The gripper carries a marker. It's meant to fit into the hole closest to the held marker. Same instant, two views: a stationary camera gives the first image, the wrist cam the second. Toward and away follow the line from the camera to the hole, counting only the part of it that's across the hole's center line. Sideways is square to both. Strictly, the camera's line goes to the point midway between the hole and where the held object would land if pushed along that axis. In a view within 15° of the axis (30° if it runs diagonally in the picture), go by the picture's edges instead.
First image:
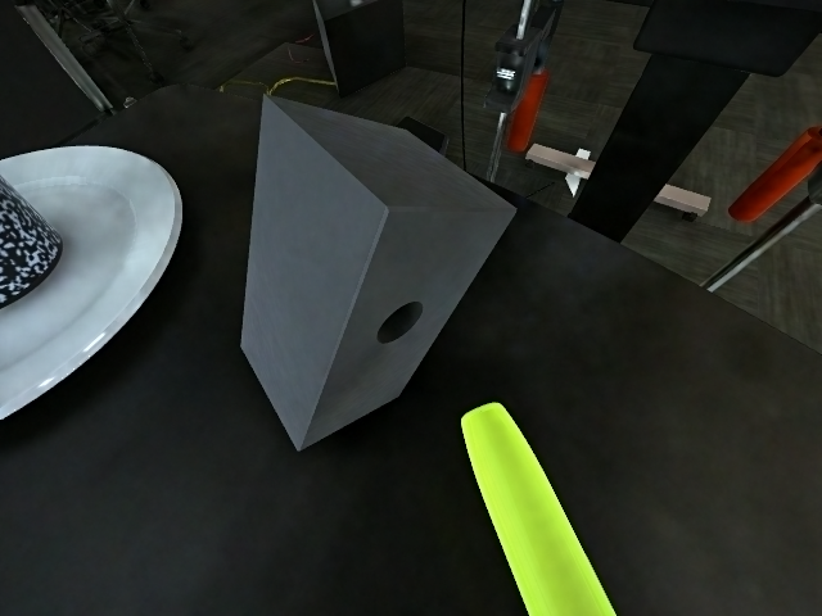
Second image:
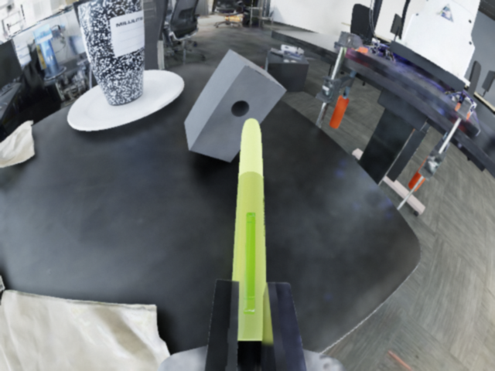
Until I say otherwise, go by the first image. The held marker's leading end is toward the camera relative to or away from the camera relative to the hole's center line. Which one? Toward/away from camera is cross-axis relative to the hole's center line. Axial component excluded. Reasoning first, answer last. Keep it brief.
The first image: leading end at (479, 409), hole at (400, 323)
The second image: leading end at (251, 123), hole at (240, 108)
Let g be the gap along the axis, d the offset away from the first image's camera, and s the offset to the right in the first image
s ≈ 0.5 mm
In the first image it looks 24.0 mm out along the axis: 0.91 g + 0.41 d = 24.0
In the second image it looks 12.3 mm out along the axis: 0.56 g + 0.8 d + 0.21 s = 12.3
Solving: g = 28.5 mm, d = -4.7 mm
Answer: toward
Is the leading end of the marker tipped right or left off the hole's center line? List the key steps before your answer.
Leading end at (479, 409)
20 mm back along its center line: (529, 520)
If it were straight, that would be at (558, 499)
The difference has a component of 36.0 px left
At about 5.7 px/mm, that's 36.0 / 5.7 = 6.3 mm
Its back end leans asin(6.3 / 20) = 18° that way, so its leading end points right
Answer: right
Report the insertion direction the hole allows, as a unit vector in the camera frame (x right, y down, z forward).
[-0.61, -0.67, 0.42]
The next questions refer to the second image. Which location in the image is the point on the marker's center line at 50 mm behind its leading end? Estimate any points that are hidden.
(250, 178)
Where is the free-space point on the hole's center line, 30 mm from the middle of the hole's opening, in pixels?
(252, 130)
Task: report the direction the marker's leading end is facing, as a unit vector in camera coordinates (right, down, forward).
[0.02, -0.76, 0.65]
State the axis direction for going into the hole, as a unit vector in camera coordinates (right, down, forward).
[-0.30, -0.74, 0.60]
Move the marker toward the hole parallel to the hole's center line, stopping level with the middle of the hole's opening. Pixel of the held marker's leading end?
(239, 104)
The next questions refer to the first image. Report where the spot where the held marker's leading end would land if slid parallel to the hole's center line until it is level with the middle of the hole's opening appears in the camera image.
(397, 316)
